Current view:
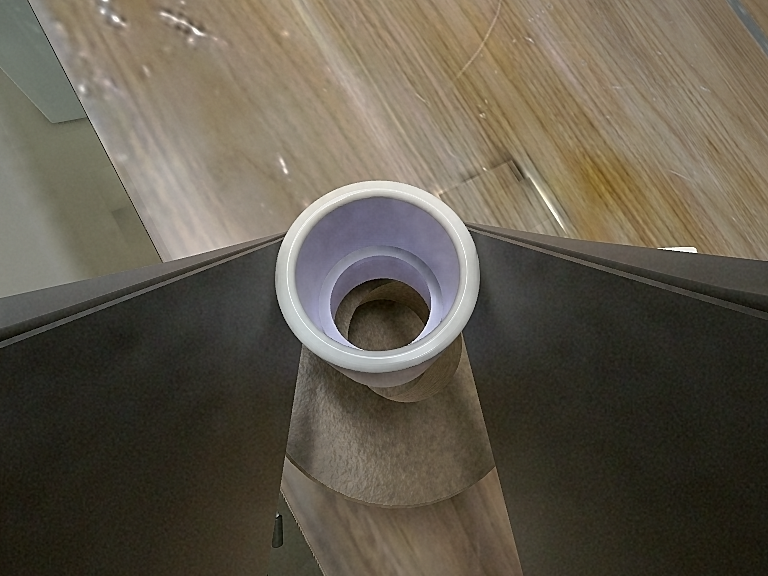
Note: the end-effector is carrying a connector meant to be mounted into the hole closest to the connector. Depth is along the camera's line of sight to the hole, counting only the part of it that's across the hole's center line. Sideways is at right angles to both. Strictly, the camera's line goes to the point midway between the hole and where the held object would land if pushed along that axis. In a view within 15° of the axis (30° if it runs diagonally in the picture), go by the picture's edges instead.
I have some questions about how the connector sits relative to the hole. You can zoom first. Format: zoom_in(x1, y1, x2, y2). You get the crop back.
zoom_in(230, 140, 570, 480)
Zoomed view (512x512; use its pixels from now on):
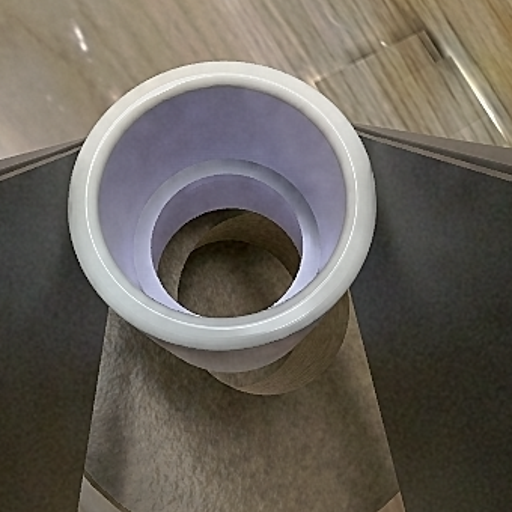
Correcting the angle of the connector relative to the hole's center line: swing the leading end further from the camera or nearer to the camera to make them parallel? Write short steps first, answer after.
Leading end at [230, 278]
30 mm back along its center line: [225, 229]
If it were straight, that would be at [285, 247]
The difference has a component of 45.4 px nearer to the camera
At about 7.11 px/mm, that's 45.4 / 7.11 = 6.4 mm
Its rear end leans asin(6.4 / 30) = 12° that way, so its leading end points further from the camera
Answer: Nearer
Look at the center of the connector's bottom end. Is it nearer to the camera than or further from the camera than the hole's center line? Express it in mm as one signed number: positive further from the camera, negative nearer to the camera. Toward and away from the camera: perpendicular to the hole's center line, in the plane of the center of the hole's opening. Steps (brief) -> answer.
Leading end at [230, 278], hole at [266, 300]
Gap along the axis ≈ 4.5 mm
Pushed straight in, it lands at [224, 281]
Its miss has a component of 31.5 px nearer to the camera
Scale that way ≈ 4.94 px/mm
Offset = 31.5 / 4.94 = 6.4 mm
Answer: -6.4
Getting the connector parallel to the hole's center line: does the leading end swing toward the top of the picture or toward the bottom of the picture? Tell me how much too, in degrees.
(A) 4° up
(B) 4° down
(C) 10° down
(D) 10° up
D
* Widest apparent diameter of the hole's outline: 183 px
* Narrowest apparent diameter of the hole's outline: 170 px
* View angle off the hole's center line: 19°
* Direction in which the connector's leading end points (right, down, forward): [0.02, 0.31, 0.95]
